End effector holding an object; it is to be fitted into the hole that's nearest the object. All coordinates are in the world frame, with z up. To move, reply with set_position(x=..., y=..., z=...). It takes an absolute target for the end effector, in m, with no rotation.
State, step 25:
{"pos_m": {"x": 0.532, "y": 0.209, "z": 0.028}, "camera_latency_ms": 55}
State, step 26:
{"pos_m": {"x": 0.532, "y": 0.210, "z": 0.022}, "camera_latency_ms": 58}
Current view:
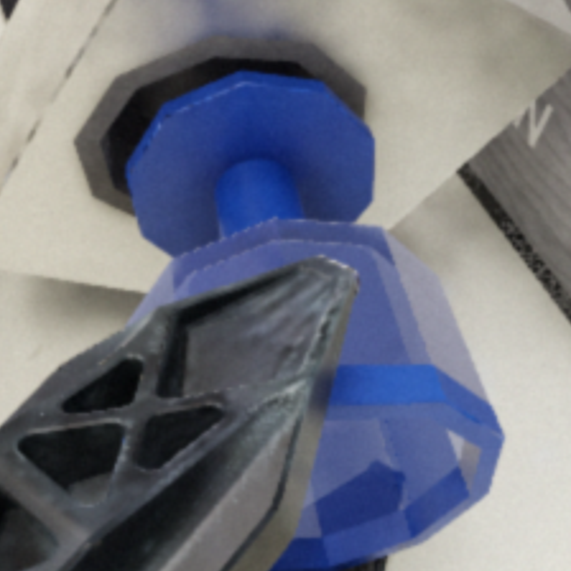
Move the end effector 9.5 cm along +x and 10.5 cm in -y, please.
set_position(x=0.627, y=0.105, z=0.022)
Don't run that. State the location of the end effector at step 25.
{"x": 0.532, "y": 0.209, "z": 0.028}
